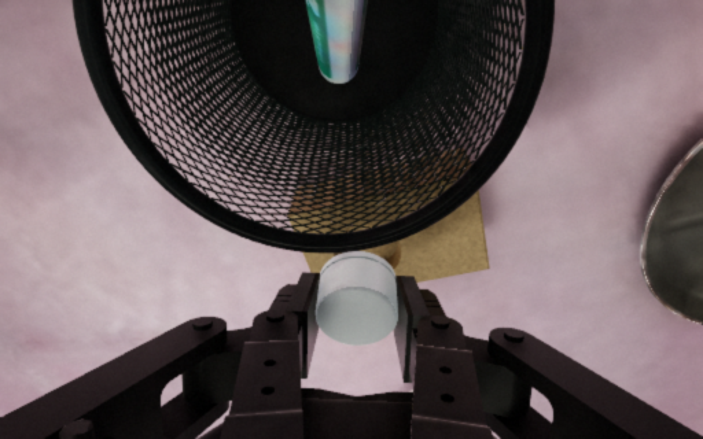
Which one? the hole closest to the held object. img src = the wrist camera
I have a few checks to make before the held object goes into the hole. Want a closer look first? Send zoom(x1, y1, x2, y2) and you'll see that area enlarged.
zoom(280, 170, 480, 370)
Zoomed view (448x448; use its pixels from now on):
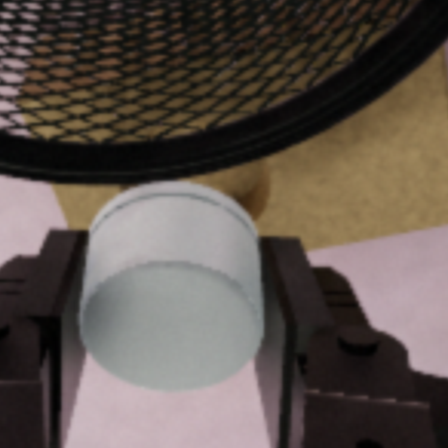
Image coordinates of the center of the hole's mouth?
(195, 186)
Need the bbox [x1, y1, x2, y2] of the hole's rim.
[120, 121, 271, 245]
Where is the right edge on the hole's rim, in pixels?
(271, 187)
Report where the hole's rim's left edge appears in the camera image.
(119, 184)
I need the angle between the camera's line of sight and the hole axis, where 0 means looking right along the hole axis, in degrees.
36°
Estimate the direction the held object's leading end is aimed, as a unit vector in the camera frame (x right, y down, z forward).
[0.03, -0.55, 0.84]
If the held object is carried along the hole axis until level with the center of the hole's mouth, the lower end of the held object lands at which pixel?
(176, 161)
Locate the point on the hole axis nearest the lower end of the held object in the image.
(195, 275)
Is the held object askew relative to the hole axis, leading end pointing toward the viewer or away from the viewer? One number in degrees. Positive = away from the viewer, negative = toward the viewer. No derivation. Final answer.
-2
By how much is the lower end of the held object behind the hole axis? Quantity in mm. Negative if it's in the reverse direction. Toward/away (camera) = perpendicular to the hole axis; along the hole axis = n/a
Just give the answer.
-5.9
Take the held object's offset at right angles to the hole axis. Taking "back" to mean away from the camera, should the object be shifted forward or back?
back
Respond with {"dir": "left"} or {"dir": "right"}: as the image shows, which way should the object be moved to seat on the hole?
{"dir": "right"}
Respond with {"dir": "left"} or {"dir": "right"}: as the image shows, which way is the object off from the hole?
{"dir": "left"}
